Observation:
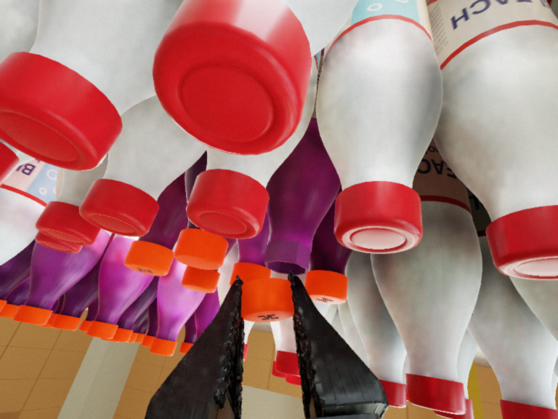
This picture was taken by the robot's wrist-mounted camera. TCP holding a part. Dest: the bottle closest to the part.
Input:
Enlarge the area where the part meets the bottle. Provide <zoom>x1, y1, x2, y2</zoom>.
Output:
<zoom>200, 230, 320, 350</zoom>
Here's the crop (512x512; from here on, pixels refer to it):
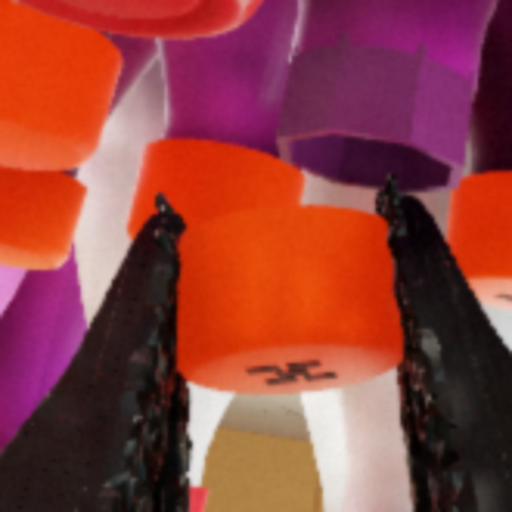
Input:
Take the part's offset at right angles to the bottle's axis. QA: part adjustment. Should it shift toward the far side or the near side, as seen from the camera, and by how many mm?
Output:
Near side, 13.7 mm
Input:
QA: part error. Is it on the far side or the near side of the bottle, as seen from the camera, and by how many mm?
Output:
Far side, 13.7 mm
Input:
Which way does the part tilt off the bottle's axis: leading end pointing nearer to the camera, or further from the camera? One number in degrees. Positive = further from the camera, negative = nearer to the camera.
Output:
6
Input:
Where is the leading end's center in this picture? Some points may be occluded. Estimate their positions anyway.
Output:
[286, 246]
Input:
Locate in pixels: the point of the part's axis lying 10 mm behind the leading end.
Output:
[290, 323]
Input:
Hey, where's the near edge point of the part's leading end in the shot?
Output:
[287, 205]
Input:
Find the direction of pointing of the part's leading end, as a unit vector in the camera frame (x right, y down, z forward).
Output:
[-0.07, -0.83, 0.56]
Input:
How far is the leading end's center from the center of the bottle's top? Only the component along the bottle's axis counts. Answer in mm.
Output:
8.8 mm
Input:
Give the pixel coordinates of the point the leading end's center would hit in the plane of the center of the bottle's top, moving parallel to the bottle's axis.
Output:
[298, 181]
